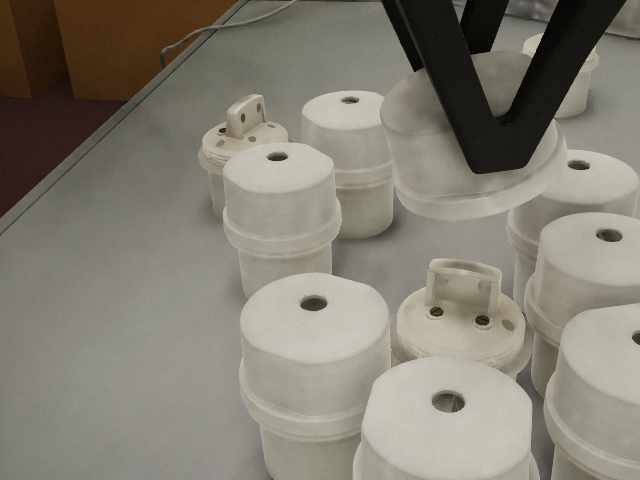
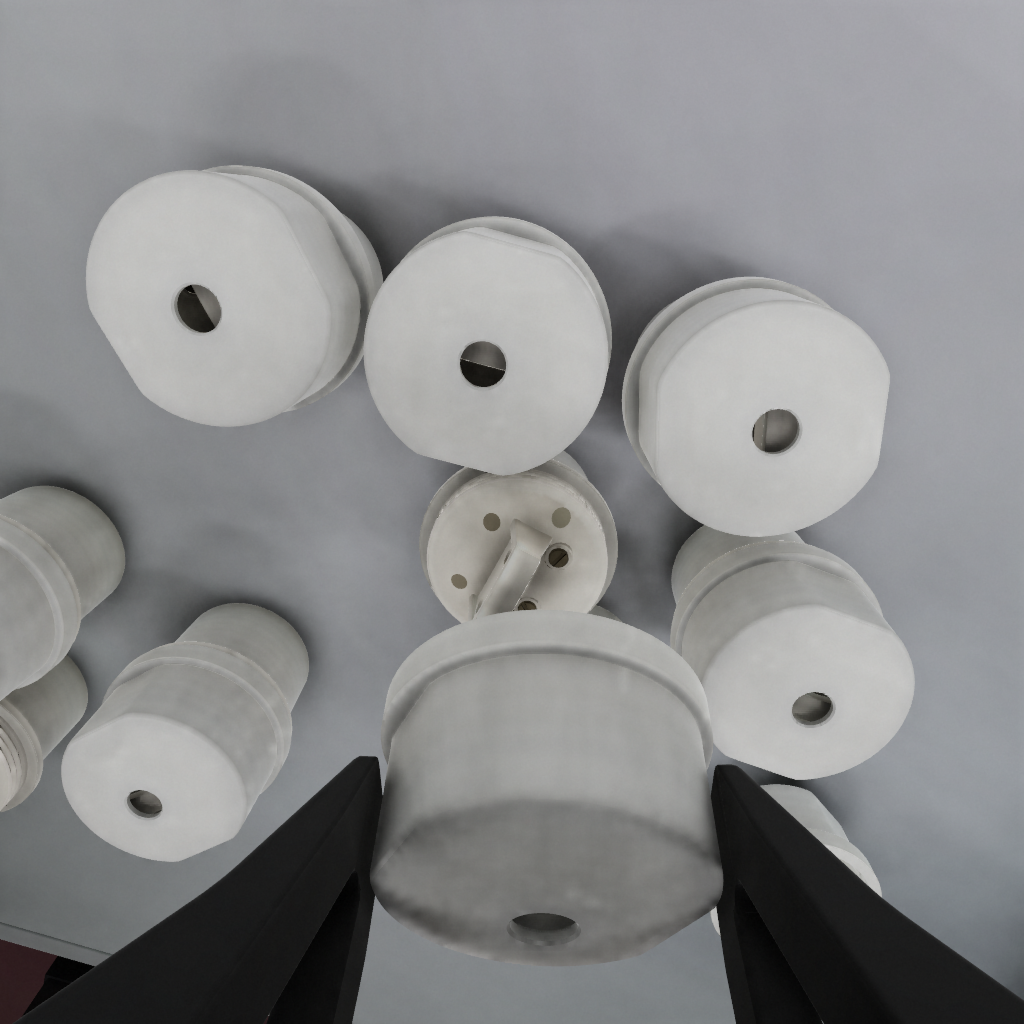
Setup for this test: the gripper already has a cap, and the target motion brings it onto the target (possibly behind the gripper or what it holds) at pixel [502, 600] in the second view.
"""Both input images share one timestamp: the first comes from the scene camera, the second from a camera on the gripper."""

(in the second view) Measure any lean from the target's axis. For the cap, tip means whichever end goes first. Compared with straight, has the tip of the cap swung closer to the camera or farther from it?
closer
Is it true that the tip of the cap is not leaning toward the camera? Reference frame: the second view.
No
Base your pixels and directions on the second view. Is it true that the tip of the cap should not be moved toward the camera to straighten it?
Yes
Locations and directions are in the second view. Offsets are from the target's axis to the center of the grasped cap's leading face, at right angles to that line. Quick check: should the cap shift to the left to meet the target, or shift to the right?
It should shift to the left.
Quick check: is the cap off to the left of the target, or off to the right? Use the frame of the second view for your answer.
It's off to the right.
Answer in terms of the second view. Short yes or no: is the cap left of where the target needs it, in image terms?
No
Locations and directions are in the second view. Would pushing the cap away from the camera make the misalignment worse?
No
